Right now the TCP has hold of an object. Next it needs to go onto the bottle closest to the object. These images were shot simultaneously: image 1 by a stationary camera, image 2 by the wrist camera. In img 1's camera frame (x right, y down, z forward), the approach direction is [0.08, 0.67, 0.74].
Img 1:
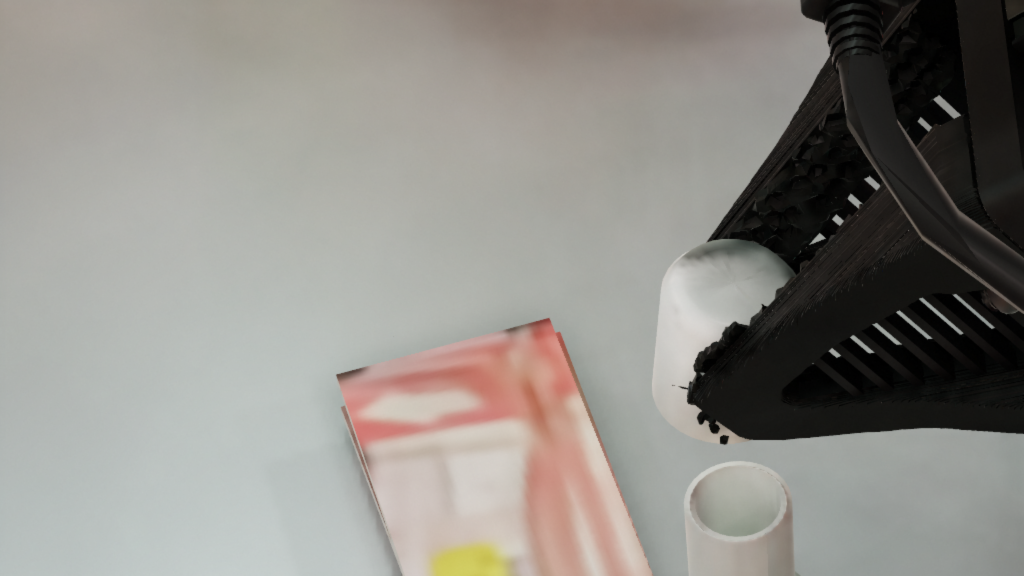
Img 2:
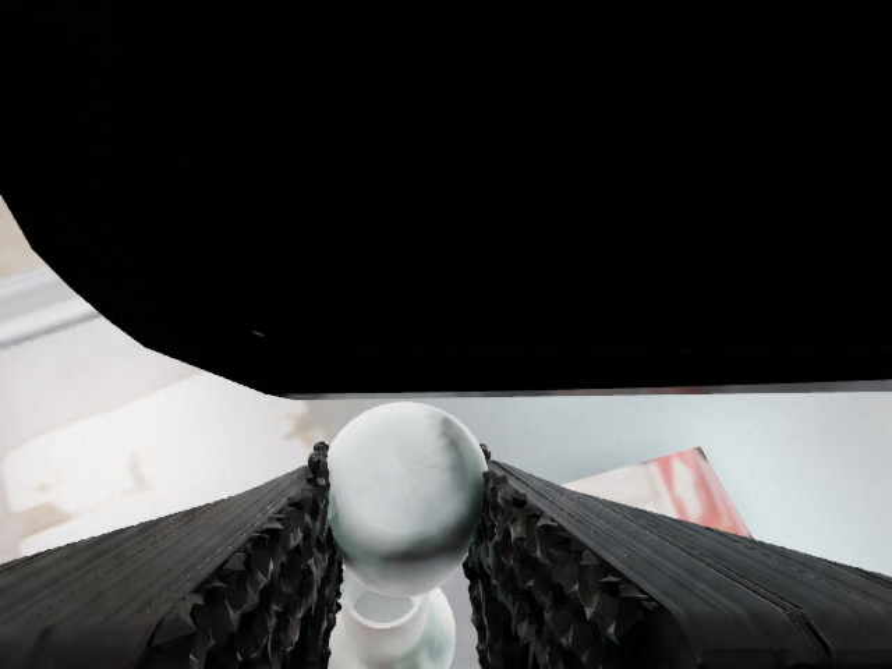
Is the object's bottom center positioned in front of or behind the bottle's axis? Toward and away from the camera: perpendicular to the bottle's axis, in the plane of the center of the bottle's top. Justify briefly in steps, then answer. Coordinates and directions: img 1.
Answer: Img 1: bottom at (721, 390), bottle at (738, 503)
Img 2: bottom at (403, 524), bottle at (383, 583)
Let g be the gap along the axis, d the offset away from img 1's camera, and s the offset to the right in img 1
s ≈ -1.8 mm
In img 1 it looks 19.2 mm out along the axis: 0.63 g + 0.78 d = 19.2
In img 2 it looks 3.3 mm across the axis (right is positive): 1.0 d - 0.01 s = 3.3
Solving: g = 26.4 mm, d = 3.3 mm
So: behind
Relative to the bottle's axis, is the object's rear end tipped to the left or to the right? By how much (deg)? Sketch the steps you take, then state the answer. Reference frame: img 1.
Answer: Bottom at (721, 390)
20 mm back along its center line: (730, 312)
If it were straight, that would be at (716, 311)
The difference has a component of 13.3 px to the right
At about 6.05 px/mm, that's 13.3 / 6.05 = 2.2 mm
Its rear end leans asin(2.2 / 20) = 6° that way, so its bottom points to the left
So: 6° right
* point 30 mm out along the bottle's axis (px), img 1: (731, 390)
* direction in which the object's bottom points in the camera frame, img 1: [-0.03, 0.66, 0.75]
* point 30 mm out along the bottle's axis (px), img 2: (383, 527)
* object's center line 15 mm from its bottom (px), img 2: (404, 498)
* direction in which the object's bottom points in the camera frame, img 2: [-0.07, 0.50, 0.86]
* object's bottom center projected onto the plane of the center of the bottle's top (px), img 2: (400, 574)
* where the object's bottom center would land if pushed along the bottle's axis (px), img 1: (727, 488)
